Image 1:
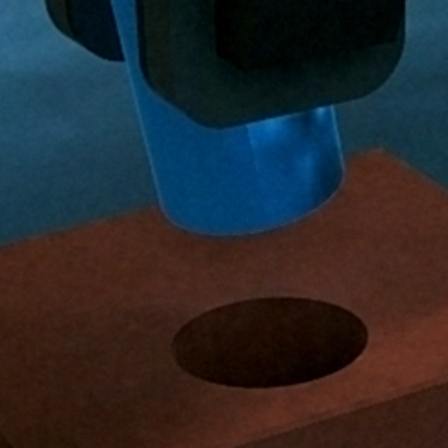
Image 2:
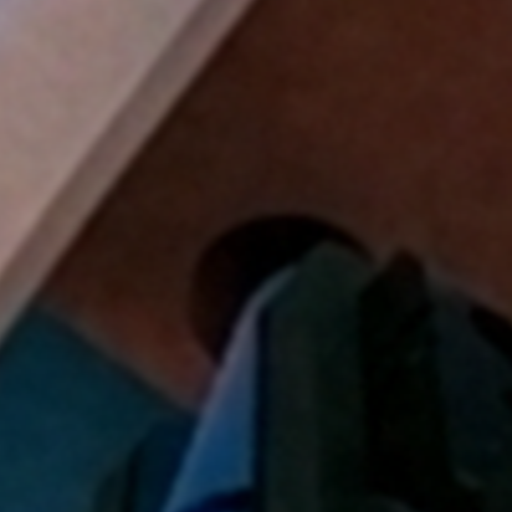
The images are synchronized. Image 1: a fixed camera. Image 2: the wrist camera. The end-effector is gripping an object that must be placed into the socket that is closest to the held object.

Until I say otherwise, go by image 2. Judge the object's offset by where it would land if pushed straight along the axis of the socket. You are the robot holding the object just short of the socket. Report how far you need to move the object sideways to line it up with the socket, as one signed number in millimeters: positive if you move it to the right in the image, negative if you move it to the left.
-4.9 mm
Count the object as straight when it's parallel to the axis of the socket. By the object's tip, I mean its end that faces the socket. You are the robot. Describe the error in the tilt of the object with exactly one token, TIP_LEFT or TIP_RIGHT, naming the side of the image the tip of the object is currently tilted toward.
TIP_RIGHT
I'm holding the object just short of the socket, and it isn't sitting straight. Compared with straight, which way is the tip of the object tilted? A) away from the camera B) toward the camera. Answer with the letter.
A
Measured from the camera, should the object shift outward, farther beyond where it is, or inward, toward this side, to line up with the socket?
Outward
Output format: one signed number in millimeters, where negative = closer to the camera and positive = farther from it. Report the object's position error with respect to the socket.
-3.0
